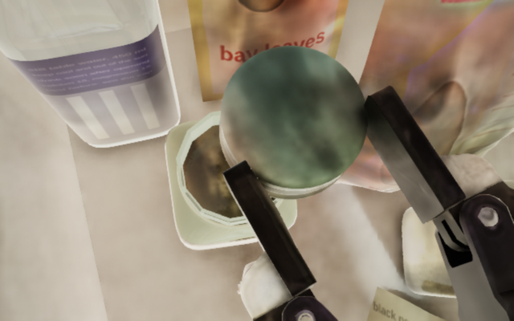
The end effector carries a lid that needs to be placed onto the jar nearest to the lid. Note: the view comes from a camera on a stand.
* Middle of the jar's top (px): (234, 163)
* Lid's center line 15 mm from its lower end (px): (294, 115)
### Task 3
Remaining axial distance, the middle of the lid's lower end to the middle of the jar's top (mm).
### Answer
Can't tell exactly from nearly end-on: probably 3 to 22 mm. A look from the side would help.
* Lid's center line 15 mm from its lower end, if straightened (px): (294, 117)
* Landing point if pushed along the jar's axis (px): (283, 138)
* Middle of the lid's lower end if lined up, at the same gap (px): (236, 157)
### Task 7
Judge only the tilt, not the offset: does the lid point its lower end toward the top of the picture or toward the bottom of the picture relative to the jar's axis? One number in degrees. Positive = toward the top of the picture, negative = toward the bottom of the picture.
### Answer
-1
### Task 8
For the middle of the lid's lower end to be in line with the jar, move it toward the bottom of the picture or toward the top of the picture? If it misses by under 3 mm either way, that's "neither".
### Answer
Down
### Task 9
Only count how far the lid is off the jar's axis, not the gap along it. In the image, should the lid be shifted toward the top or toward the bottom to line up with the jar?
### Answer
Toward the bottom
